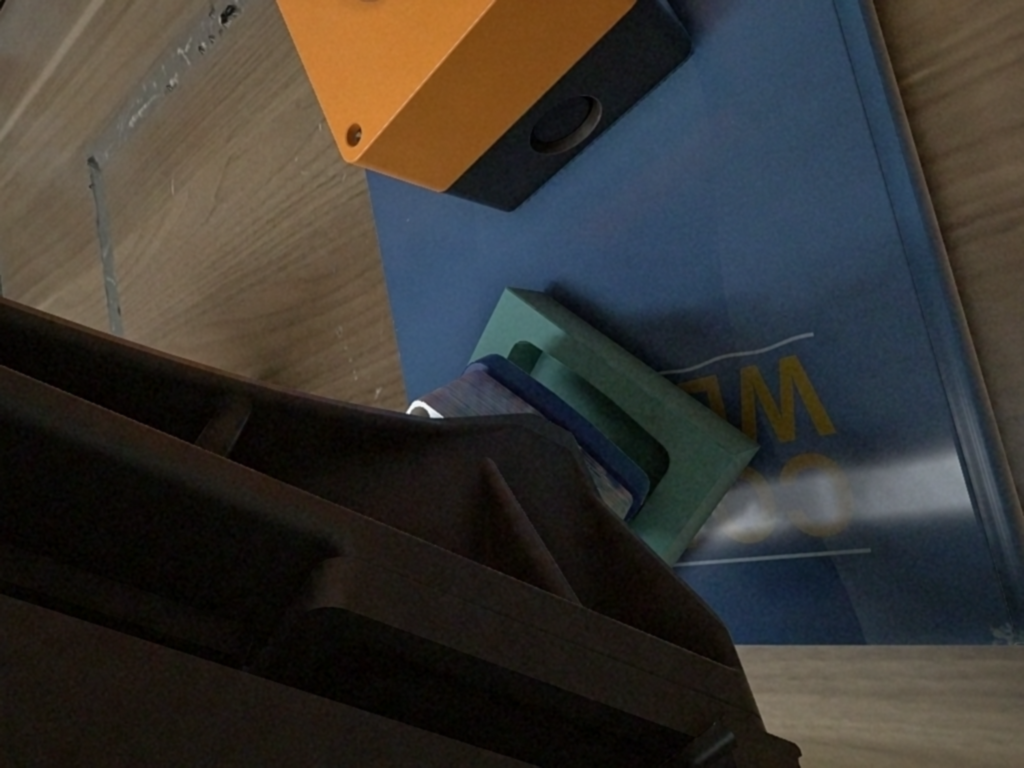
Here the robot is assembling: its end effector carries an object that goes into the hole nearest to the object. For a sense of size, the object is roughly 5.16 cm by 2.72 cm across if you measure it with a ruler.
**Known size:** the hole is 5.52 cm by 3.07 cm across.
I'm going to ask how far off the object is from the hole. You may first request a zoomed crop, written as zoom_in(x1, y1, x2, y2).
zoom_in(330, 330, 710, 710)
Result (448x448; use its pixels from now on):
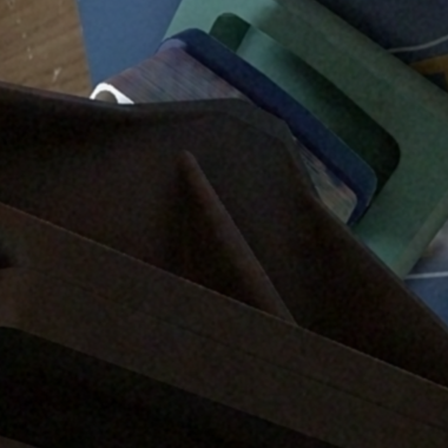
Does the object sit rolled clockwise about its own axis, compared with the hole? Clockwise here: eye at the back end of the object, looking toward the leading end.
Yes
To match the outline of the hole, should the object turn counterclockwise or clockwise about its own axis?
Counterclockwise
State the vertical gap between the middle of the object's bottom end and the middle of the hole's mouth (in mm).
10.2 mm
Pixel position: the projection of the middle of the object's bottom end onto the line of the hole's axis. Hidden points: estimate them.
(253,127)
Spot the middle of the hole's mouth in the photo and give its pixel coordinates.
(278,122)
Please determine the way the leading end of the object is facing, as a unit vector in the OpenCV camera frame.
[0.38, -0.24, 0.89]
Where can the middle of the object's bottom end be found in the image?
(255,136)
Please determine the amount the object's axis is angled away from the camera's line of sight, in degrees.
28 degrees
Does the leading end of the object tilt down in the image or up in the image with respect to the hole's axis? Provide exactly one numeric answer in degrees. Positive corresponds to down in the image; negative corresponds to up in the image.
-15
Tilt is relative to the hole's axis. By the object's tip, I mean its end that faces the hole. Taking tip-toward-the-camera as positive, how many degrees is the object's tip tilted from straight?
-11 degrees
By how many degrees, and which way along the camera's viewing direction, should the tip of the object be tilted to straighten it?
11° toward the camera
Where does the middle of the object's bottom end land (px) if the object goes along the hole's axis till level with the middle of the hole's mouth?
(280,132)
